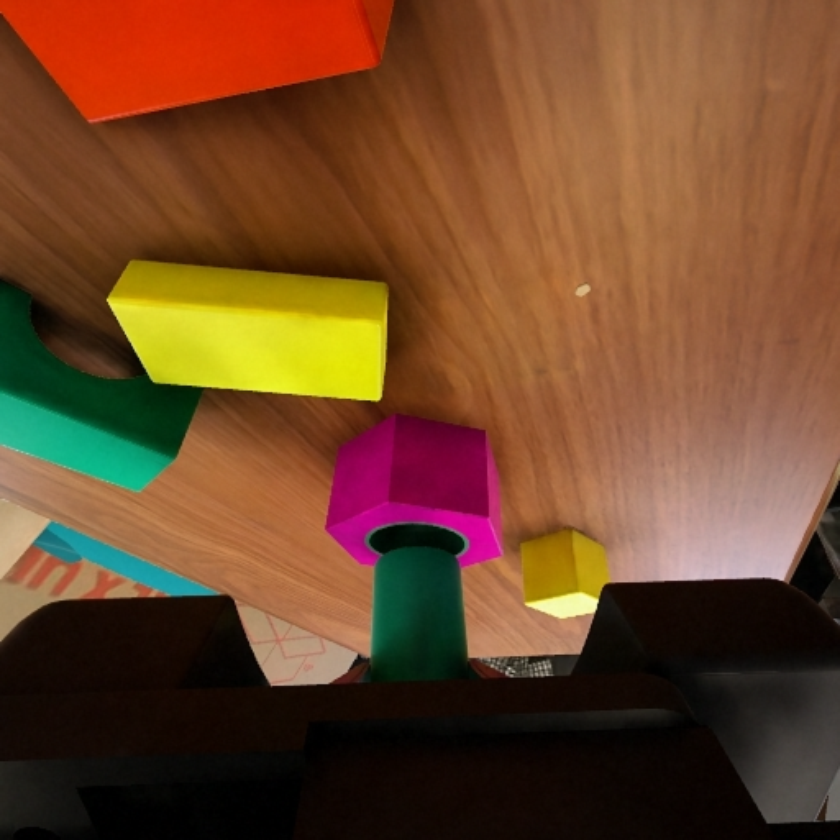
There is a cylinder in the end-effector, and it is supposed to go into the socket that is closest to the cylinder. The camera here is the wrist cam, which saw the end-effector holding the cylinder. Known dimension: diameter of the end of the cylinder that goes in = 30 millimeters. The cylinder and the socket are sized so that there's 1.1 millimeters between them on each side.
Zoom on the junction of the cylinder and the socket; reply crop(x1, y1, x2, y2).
crop(280, 460, 510, 690)
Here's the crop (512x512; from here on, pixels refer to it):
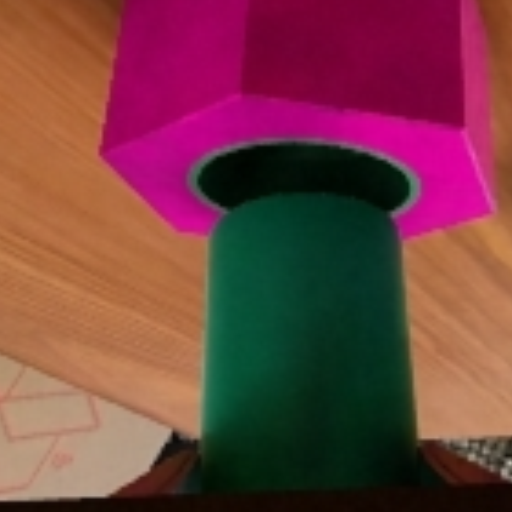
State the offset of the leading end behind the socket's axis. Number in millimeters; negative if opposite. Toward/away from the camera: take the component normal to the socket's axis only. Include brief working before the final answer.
Leading end at [304, 235], socket at [304, 187]
Gap along the axis ≈ 4.2 mm
Pushed straight in, it lands at [306, 209]
Its miss has a component of 22.1 px away from the viewer
Scale that way ≈ 2.43 px/mm
Offset = 22.1 / 2.43 = 9.1 mm
Final answer: +9.1
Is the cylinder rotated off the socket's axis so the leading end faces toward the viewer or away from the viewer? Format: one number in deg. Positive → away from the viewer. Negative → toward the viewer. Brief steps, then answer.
If it were straight, the cylinder would be seen about 70° from end-on
It's seen about 64° from end-on
Its tail end leans 70 - 64 = 6° toward the viewer, so its leading end points away from the viewer
Final answer: +6
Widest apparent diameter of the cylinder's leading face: 192 px
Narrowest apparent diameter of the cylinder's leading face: 87 px
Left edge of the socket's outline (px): [197, 182]
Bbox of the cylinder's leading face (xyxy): [209, 189, 401, 276]
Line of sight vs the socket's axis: 68 deg
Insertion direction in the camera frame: [0.04, -0.81, 0.59]
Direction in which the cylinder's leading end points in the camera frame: [-0.02, -0.74, 0.67]
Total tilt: 7 deg
